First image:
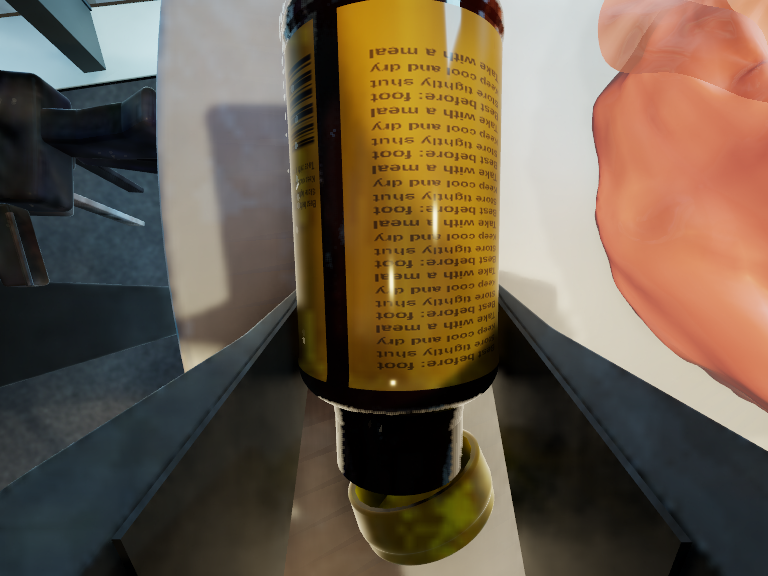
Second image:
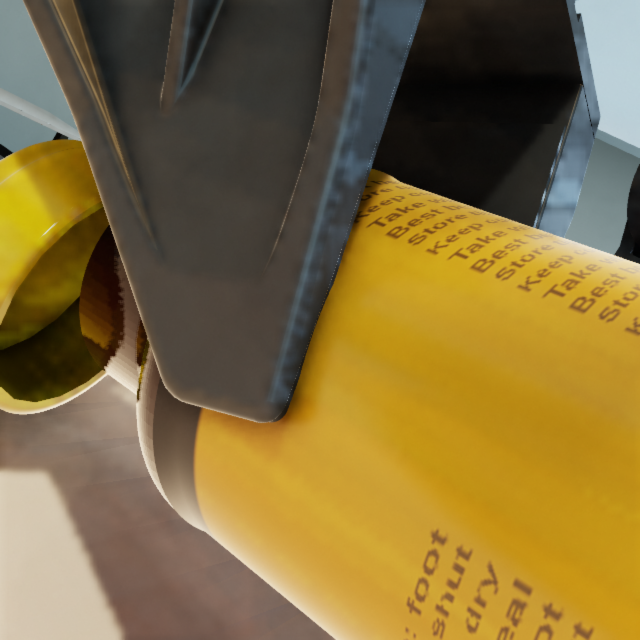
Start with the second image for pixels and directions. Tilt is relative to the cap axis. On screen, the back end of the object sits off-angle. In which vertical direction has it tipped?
Up

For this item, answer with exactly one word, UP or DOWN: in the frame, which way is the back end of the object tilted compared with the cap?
UP

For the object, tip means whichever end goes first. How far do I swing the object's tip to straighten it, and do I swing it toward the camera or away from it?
20°, toward the camera

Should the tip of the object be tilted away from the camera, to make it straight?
No

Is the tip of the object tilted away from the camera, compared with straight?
Yes

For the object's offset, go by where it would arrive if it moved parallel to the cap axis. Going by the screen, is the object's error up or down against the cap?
The error is up on the screen.

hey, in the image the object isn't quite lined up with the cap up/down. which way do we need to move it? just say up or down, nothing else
down

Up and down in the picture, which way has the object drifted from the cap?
Up
